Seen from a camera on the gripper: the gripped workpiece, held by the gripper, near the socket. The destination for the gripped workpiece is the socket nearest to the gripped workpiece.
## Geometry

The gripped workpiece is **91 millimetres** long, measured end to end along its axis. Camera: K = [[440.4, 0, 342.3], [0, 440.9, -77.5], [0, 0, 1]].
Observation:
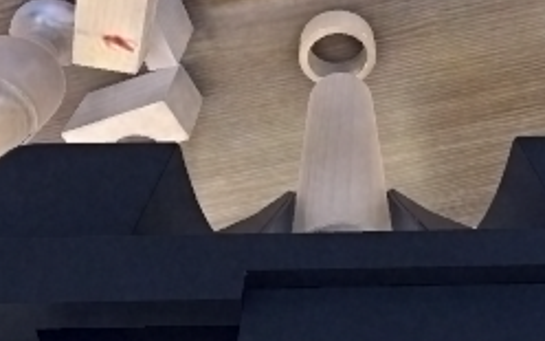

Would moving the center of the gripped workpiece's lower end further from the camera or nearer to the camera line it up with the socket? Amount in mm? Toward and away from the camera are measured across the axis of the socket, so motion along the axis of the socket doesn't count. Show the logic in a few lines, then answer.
Leading end at [340, 103], socket at [337, 57]
Gap along the axis ≈ 32.1 mm
Pushed straight in, it lands at [338, 57]
Its miss has a component of 0.0 px further from the camera
Scale that way ≈ 1.47 px/mm
Offset = 0.0 / 1.47 = 0.0 mm
Final answer: 0.0 mm

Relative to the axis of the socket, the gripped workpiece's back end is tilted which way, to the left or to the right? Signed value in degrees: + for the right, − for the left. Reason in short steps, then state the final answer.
Leading end at [340, 103]
50 mm back along its center line: [341, 172]
If it were straight, that would be at [345, 206]
The difference has a component of 2.6 px to the left
At about 2.72 px/mm, that's 2.6 / 2.72 = 1.0 mm
Its back end leans asin(1.0 / 50) = 1° that way, so its leading end points to the right
Final answer: -1

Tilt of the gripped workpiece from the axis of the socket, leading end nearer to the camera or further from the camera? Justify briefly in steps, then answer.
If it were straight, the gripped workpiece would be seen about 45° from end-on
It's seen about 28° from end-on
Its back end leans 45 - 28 = 17° nearer to the camera, so its leading end points further from the camera
Final answer: further

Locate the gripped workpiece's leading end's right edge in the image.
[372, 101]

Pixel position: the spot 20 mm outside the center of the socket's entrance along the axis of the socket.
[338, 84]

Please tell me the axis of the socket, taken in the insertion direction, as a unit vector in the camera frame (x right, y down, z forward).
[-0.04, -0.39, 0.92]

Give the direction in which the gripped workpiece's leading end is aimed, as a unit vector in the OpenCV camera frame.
[-0.01, -0.10, 1.00]
